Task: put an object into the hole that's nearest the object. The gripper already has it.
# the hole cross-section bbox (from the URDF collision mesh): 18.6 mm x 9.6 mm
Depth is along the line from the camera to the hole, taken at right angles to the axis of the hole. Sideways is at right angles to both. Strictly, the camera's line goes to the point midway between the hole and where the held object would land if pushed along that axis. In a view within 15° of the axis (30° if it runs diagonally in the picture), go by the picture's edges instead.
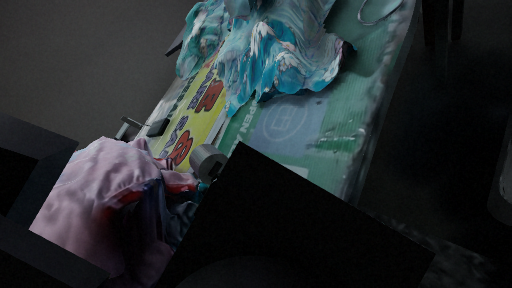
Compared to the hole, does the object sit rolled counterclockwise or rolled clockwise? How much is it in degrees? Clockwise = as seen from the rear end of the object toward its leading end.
3.1° counterclockwise

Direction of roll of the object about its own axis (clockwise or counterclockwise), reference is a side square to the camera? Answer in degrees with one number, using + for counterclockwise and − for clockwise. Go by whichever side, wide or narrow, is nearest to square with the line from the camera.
22.9

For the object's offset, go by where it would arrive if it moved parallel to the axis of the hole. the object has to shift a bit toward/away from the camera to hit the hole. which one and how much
toward, 5.8 mm

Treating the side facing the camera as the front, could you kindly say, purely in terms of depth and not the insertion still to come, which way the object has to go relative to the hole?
Toward the front
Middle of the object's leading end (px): (215, 177)
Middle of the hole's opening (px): (215, 169)
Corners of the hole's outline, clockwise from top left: (216, 160), (223, 164), (214, 178), (207, 175)
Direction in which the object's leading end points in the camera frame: [-0.56, -0.31, 0.77]
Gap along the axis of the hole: 3.5 mm
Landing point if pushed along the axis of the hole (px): (214, 176)
